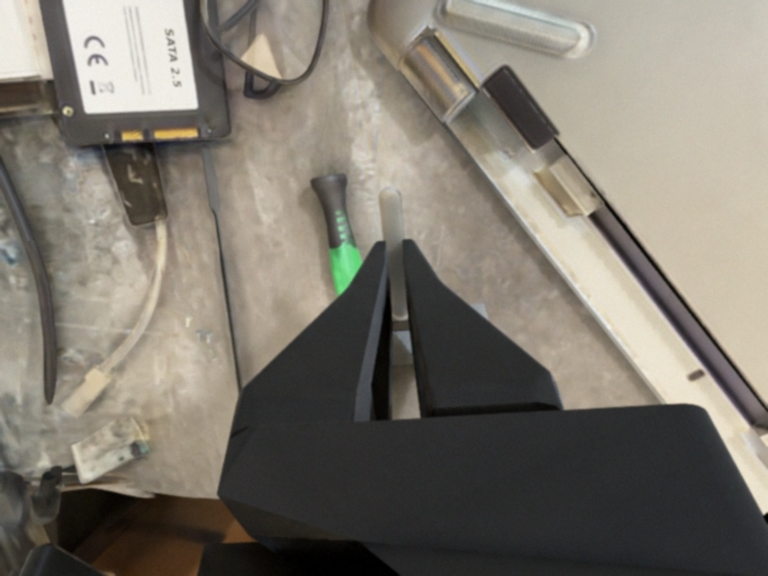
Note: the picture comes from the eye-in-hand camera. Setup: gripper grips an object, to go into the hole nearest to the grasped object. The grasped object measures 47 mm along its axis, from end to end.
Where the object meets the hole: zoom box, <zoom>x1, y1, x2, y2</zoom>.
<zoom>330, 220, 460, 350</zoom>
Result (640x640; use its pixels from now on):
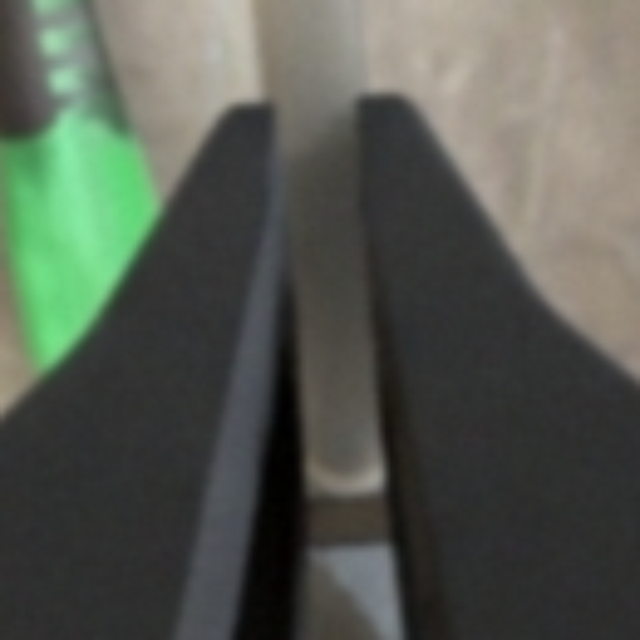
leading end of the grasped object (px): (352, 493)
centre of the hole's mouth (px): (358, 520)
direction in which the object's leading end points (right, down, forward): [0.09, 0.81, 0.58]
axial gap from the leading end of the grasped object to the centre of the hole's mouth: 4.1 mm
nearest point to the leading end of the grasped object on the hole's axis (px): (352, 473)
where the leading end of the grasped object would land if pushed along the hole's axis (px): (358, 541)
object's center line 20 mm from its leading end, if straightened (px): (322, 243)
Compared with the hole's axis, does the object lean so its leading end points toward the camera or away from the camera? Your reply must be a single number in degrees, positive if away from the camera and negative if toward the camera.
1
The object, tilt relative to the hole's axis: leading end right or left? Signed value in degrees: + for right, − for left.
-1
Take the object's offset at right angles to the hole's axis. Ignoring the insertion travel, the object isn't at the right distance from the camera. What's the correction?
Move it farther from the camera.
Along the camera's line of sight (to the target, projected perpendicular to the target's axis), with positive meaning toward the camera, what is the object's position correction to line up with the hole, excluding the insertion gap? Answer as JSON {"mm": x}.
{"mm": -2.2}
